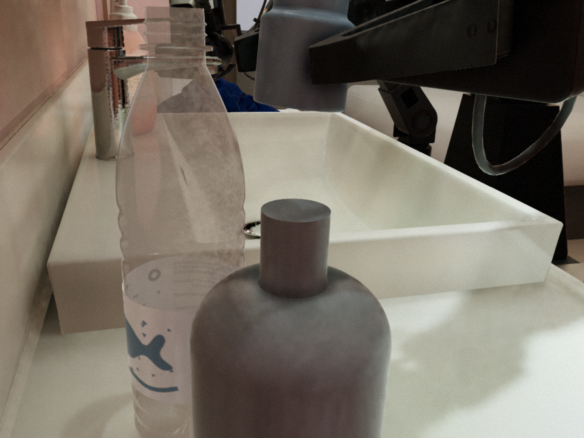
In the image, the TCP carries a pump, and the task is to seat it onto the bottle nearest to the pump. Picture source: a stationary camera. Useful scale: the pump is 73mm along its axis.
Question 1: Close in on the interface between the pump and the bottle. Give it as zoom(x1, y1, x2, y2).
zoom(160, 0, 460, 300)
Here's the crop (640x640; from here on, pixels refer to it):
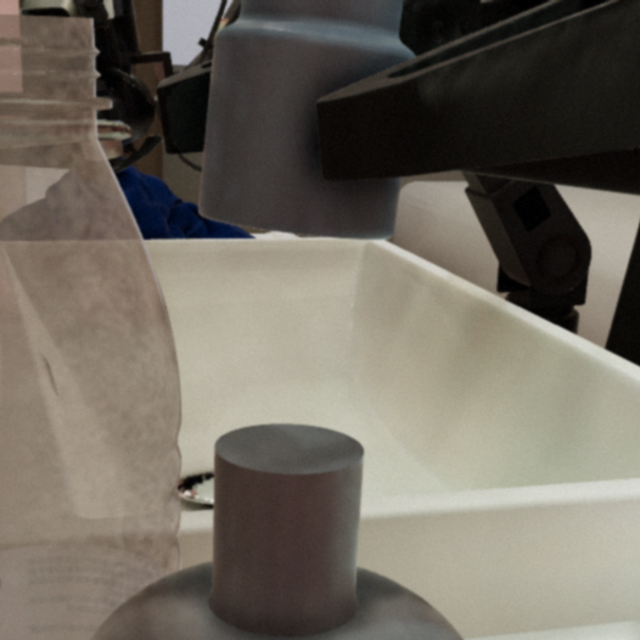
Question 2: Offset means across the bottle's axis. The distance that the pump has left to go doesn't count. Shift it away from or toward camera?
Toward
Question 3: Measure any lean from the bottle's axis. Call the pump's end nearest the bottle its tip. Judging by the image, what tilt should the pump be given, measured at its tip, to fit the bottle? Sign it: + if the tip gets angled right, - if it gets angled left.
4.6°
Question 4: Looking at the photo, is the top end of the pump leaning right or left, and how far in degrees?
Right, 4.6°
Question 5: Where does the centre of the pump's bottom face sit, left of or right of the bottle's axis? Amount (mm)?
0.4 mm left
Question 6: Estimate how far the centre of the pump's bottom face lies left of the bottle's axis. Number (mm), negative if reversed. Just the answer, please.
0.4
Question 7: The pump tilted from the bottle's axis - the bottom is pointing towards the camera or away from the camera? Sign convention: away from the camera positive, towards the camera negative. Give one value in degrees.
-4.9
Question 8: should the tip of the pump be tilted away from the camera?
yes
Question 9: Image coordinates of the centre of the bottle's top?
(289, 447)
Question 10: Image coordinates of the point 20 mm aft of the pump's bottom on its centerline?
(311, 88)
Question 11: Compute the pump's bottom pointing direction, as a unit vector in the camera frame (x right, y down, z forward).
[-0.12, 0.96, 0.27]
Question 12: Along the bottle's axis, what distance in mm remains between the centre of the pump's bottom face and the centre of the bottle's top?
33.9 mm
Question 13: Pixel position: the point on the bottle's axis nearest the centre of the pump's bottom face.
(297, 231)
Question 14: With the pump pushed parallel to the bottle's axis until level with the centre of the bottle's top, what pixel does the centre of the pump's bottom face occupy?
(287, 439)
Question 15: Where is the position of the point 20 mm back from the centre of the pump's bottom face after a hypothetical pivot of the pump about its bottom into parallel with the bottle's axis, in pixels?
(300, 87)
